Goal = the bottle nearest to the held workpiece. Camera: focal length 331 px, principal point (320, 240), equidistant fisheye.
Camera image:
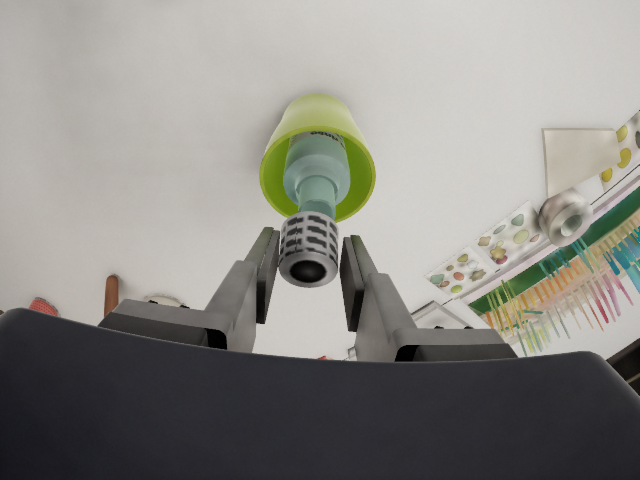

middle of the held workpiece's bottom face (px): (309, 233)
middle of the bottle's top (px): (317, 214)
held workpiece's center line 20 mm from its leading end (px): (308, 266)
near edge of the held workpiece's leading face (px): (310, 211)
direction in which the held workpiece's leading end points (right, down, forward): [0.02, -0.72, 0.69]
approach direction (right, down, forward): [0.00, -0.67, 0.74]
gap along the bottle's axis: 20.9 mm
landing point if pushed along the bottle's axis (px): (310, 206)
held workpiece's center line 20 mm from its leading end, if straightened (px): (309, 263)
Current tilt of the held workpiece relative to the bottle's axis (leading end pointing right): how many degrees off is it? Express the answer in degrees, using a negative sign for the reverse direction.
1
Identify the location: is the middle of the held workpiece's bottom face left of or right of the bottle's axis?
left
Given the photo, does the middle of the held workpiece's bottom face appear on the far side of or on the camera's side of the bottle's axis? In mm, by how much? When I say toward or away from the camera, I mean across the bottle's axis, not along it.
camera's side, 4.9 mm
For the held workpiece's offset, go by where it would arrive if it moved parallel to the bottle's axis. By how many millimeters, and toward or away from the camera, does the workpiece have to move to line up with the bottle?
4.9 mm away from the camera.
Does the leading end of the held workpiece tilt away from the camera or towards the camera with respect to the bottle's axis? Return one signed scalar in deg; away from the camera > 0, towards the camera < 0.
-5
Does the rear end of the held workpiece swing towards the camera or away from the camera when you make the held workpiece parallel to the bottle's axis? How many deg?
towards, 5°
